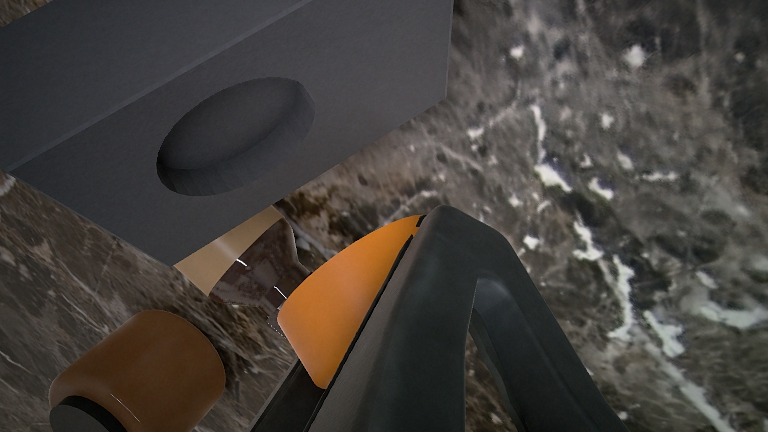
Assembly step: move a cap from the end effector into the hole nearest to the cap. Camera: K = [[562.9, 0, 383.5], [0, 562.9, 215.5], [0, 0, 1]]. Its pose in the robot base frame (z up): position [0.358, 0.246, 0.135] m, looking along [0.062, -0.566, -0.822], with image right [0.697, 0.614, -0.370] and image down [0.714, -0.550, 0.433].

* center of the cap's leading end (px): x=357, y=273
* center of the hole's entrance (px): x=241, y=141
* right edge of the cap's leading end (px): x=432, y=222
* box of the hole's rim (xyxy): [156, 76, 315, 196]
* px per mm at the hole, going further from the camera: 2.5
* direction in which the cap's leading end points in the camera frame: [-0.56, -0.77, 0.31]
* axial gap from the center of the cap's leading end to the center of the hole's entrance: 41 mm
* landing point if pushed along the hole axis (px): x=250, y=109
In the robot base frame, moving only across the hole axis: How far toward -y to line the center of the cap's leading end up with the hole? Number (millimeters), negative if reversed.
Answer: +10
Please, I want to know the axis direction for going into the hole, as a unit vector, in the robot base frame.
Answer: [-0.92, -0.08, -0.39]
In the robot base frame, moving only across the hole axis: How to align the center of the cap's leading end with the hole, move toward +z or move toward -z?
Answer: -z
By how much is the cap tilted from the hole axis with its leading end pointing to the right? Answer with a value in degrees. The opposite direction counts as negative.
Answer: -1
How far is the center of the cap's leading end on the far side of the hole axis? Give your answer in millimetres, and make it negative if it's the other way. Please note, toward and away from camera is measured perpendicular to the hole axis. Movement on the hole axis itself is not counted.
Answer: -8
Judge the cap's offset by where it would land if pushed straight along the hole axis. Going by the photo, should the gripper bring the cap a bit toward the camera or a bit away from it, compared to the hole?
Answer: A bit away from the camera, 8 mm.
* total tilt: 1 degree
